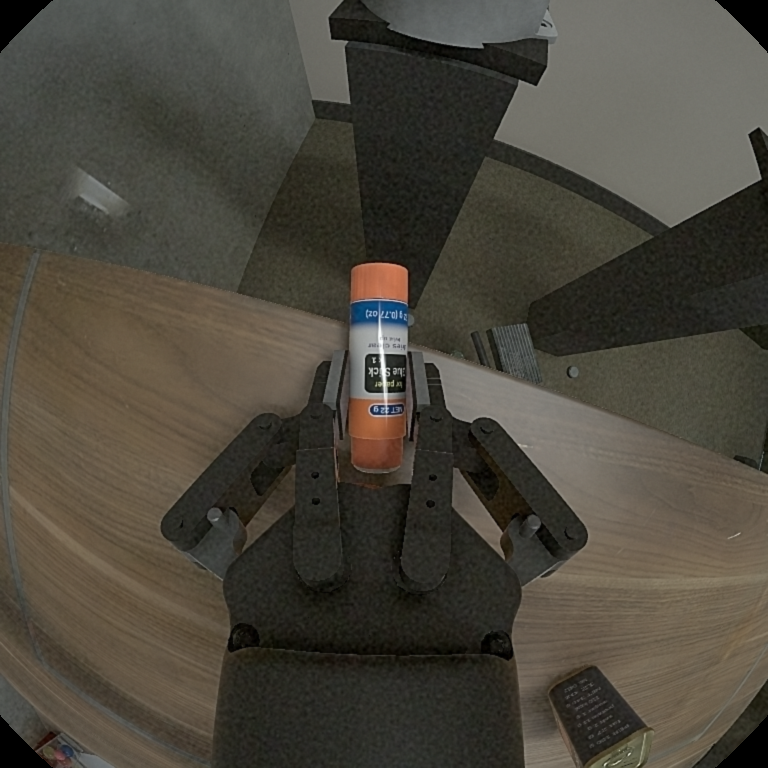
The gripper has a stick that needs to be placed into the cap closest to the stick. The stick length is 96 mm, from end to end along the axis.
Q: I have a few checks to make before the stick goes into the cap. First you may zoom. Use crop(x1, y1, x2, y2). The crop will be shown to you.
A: crop(230, 260, 540, 570)
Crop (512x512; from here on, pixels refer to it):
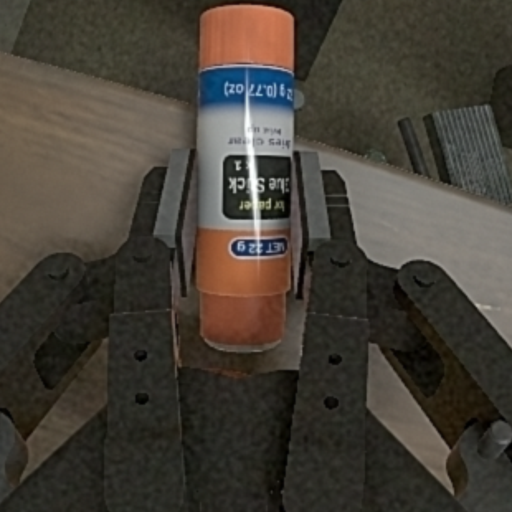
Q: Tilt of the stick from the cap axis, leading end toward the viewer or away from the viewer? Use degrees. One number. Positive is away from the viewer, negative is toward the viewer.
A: +3.8
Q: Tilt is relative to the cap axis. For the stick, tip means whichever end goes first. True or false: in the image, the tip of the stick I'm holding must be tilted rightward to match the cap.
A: False
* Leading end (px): x=242, y=341
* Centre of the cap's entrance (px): x=234, y=383
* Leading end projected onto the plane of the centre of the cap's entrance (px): x=233, y=383
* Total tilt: 12.0 degrees
